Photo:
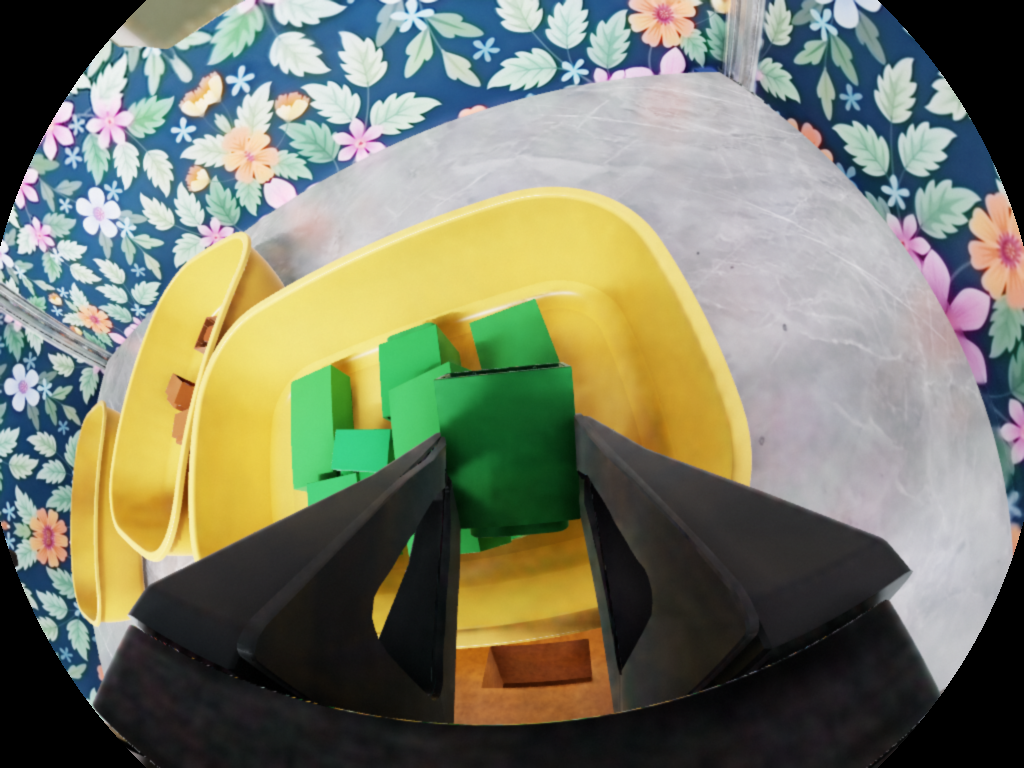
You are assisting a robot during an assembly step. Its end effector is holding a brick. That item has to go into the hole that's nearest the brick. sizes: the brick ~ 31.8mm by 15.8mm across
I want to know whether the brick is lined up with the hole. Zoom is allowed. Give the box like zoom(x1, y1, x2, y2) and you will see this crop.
zoom(330, 298, 800, 768)
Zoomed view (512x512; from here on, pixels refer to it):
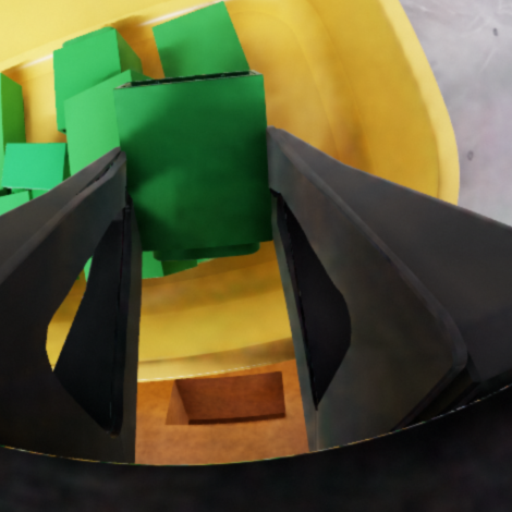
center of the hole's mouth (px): [225, 399]
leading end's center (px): [206, 248]
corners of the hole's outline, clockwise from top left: [174, 379], [281, 370], [286, 417], [164, 425]
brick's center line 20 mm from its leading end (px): [198, 175]
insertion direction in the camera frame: [0.19, 0.97, 0.13]
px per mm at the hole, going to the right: 3.2
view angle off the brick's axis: 61°
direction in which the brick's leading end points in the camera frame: [0.10, 0.99, 0.12]
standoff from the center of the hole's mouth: 57.2 mm
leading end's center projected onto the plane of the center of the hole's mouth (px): [237, 390]

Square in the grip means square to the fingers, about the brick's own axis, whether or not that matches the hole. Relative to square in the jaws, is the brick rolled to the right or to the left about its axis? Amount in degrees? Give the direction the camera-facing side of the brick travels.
0°

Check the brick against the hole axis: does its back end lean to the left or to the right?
right

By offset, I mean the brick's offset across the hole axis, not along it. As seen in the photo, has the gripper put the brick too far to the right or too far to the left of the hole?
It has put it too far to the right.

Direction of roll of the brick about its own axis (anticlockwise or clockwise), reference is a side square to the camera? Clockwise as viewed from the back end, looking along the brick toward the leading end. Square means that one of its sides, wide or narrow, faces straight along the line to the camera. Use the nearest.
clockwise

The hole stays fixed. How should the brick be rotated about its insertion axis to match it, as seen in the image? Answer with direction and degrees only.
clockwise 5 degrees

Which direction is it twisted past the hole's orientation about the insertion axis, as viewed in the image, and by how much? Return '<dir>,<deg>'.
counterclockwise,5

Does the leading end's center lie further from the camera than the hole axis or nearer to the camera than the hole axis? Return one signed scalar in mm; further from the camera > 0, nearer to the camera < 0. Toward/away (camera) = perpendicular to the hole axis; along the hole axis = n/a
2.6
